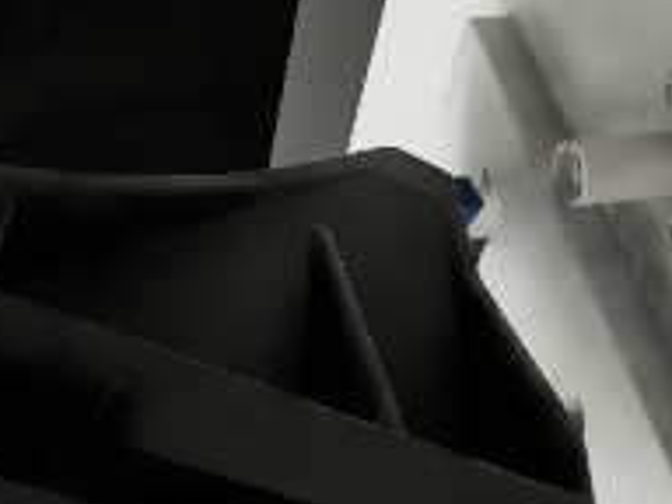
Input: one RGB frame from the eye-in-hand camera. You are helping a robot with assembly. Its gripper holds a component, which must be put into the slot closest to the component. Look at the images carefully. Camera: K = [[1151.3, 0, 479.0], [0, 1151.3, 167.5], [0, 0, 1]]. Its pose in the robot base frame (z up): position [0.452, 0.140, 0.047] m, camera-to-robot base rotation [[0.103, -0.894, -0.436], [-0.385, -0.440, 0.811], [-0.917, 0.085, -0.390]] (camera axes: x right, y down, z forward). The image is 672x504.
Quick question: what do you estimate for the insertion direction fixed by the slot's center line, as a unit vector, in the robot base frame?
[0.00, 0.00, -1.00]
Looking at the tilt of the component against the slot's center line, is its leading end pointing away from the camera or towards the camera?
Away
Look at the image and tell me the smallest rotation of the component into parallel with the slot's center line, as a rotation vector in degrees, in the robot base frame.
[-18, -15, 0]
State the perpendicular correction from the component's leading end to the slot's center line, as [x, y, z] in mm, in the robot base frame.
[-0.2, -0.5, 0.0]
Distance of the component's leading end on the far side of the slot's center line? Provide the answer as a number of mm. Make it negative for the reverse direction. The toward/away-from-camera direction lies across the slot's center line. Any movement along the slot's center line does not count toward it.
0.3
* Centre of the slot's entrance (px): (477,225)
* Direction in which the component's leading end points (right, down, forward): [0.70, 0.02, 0.71]
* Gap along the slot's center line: 5.0 mm
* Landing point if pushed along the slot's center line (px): (476,222)
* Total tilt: 23 deg
